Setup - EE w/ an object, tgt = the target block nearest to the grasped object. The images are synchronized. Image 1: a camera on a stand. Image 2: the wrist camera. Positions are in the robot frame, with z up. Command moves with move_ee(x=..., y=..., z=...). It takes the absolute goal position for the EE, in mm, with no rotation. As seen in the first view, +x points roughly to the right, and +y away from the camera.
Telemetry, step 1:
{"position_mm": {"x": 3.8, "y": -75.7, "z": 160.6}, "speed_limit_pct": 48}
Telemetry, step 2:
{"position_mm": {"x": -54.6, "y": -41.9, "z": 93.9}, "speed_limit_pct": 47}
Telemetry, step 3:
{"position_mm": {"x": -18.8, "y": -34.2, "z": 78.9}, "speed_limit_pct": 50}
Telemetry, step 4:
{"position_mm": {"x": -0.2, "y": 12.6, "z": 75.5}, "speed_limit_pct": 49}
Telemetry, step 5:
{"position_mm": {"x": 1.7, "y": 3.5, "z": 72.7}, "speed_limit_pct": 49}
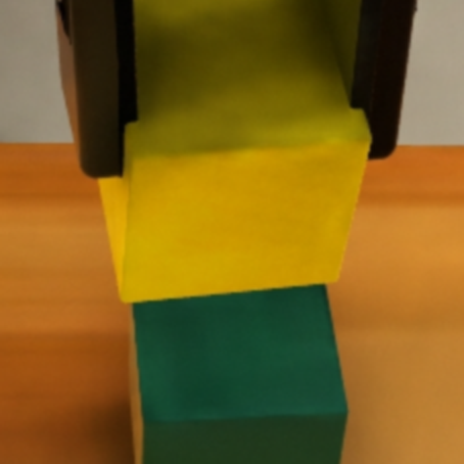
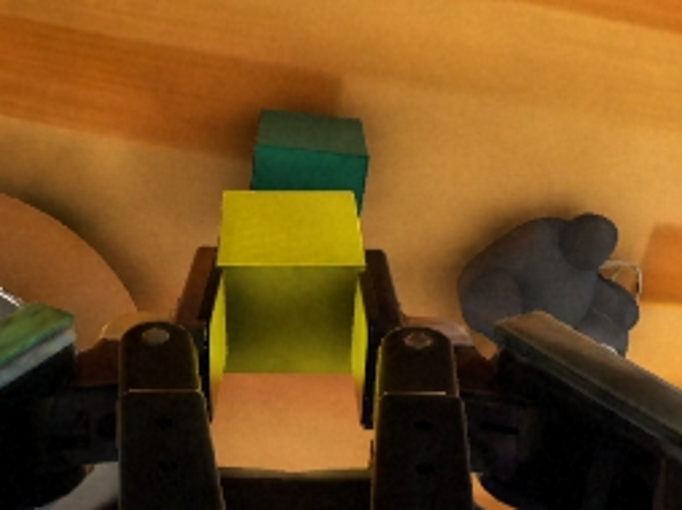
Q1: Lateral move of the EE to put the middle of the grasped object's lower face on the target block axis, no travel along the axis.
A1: move_ee(x=6.3, y=2.9, z=72.7)
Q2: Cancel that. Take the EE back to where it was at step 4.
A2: move_ee(x=-0.2, y=12.6, z=75.5)
